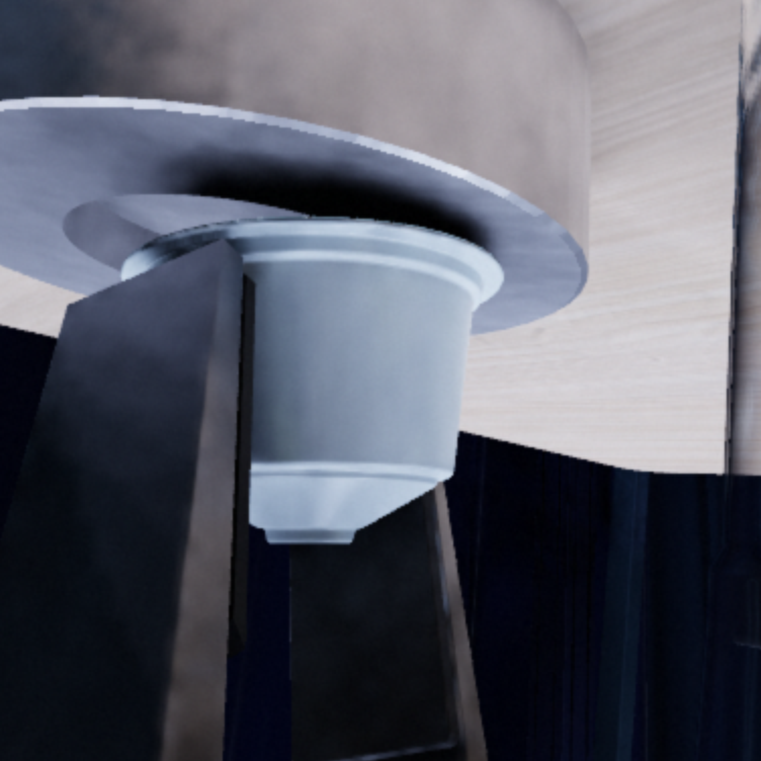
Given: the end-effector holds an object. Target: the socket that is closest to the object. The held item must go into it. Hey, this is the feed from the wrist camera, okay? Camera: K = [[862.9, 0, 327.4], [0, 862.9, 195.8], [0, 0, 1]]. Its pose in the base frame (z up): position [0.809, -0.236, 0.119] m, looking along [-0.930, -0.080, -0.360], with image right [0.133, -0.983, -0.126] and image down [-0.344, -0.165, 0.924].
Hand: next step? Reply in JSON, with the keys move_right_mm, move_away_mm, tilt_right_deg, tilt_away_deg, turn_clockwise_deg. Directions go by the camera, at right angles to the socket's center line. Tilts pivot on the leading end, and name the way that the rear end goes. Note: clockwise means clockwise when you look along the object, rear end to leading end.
{"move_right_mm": -11.6, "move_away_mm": 21.2, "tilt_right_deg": -7, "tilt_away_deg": 1, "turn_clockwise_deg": 0}
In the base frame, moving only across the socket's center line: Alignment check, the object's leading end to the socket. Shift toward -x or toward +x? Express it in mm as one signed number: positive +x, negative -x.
-21.5
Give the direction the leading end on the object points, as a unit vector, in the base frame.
[-0.03, 0.12, -0.99]
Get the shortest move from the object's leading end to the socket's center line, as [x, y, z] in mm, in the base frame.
[-21.5, 10.9, 0.0]
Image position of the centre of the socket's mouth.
(240, 261)
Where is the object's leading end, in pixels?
(312, 274)
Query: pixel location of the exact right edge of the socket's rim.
(411, 287)
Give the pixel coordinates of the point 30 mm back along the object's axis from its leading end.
(310, 491)
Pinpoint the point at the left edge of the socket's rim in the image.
(64, 234)
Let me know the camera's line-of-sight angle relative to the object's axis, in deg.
73°
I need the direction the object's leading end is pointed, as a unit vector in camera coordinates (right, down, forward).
[0.00, -0.93, 0.37]
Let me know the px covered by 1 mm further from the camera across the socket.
1.6
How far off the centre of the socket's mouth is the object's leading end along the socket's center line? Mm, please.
6.4 mm
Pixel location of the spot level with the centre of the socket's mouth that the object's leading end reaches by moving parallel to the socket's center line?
(318, 233)
